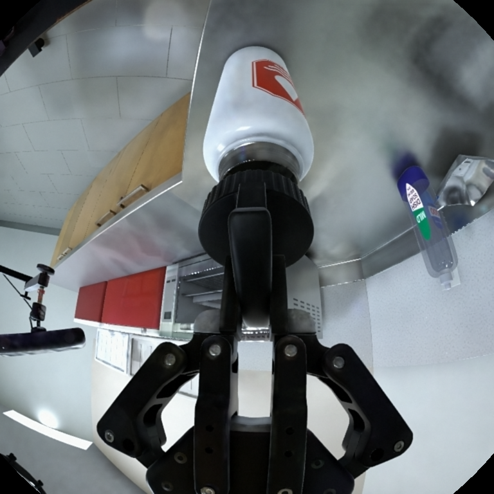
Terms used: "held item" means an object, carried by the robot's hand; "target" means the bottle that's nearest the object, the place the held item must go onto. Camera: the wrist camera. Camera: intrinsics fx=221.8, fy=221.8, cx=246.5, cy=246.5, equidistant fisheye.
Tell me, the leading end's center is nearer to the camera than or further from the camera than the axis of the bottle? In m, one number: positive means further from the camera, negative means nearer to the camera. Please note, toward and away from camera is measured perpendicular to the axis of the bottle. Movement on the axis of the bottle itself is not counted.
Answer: 0.000

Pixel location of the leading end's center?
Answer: (256, 216)

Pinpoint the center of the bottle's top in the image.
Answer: (259, 188)

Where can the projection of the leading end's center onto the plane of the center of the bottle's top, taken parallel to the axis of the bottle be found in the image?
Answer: (255, 189)

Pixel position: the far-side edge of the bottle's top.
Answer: (259, 211)

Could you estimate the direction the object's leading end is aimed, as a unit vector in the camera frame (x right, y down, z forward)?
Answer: [0.03, -0.72, 0.69]

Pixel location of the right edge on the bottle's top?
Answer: (300, 188)

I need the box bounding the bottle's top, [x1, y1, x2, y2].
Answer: [219, 159, 300, 211]

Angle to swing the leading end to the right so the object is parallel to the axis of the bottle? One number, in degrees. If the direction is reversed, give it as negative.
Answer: 0

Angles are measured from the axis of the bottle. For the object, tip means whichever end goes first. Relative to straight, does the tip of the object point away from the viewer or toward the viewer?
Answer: away

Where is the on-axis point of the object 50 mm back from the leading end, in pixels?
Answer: (255, 280)

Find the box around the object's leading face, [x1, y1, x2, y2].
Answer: [203, 168, 308, 252]

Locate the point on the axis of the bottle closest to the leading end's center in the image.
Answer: (260, 216)

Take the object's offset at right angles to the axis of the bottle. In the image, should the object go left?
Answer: No
